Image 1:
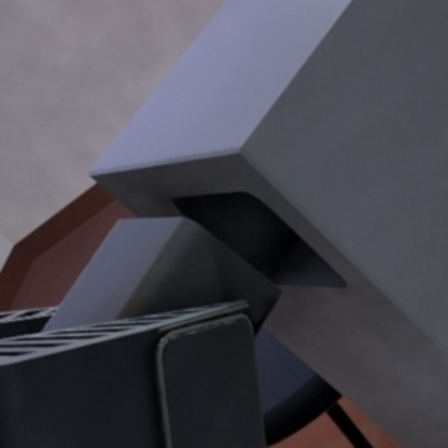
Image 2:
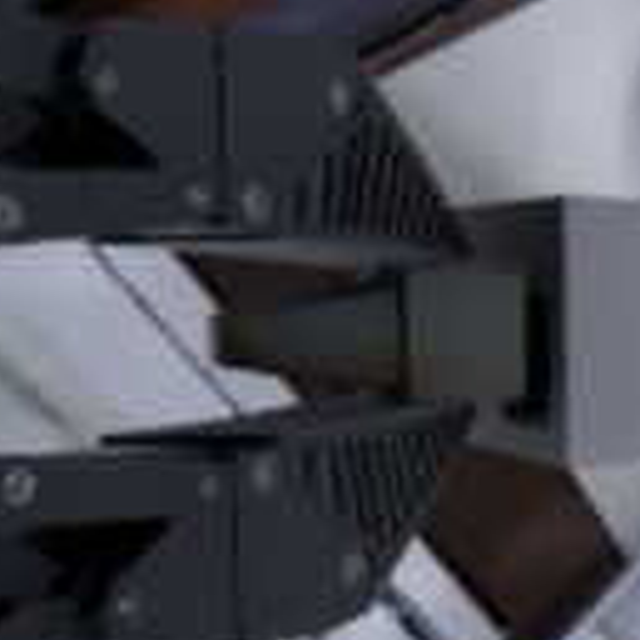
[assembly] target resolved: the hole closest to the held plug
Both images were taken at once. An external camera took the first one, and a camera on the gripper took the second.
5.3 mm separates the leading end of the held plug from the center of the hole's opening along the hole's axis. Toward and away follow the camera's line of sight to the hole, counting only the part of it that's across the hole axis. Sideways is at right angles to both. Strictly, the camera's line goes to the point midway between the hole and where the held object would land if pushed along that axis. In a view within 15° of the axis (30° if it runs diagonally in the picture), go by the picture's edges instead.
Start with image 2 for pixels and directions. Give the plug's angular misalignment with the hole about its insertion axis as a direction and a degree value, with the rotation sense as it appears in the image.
clockwise 2 deg
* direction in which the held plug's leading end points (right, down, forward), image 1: [0.46, -0.84, 0.29]
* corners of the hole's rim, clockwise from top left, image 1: (165, 198), (251, 190), (355, 289), (261, 283)

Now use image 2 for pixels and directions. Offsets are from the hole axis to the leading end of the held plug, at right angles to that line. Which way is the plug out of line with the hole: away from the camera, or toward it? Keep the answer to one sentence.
It is out of line toward the camera.

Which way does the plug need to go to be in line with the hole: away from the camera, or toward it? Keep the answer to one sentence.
It needs to go away from the camera.
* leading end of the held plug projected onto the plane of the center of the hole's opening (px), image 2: (531, 328)
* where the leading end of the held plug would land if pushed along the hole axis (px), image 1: (219, 227)
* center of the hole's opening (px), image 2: (524, 360)
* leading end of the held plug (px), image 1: (198, 256)

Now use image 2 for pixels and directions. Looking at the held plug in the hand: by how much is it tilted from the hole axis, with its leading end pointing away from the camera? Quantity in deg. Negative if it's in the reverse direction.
-4

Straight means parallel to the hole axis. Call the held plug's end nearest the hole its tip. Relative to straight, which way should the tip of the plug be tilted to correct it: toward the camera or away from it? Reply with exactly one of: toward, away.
away
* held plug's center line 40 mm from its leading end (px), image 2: (273, 338)
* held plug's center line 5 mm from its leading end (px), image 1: (180, 285)
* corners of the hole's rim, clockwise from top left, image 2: (500, 292), (548, 294), (549, 432), (502, 421)
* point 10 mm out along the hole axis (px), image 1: (216, 298)
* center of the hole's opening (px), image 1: (256, 242)

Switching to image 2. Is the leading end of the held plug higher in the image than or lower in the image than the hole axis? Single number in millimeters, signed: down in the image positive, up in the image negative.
-6.1

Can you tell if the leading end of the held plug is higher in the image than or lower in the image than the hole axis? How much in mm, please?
higher, 6.1 mm
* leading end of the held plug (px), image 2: (505, 329)
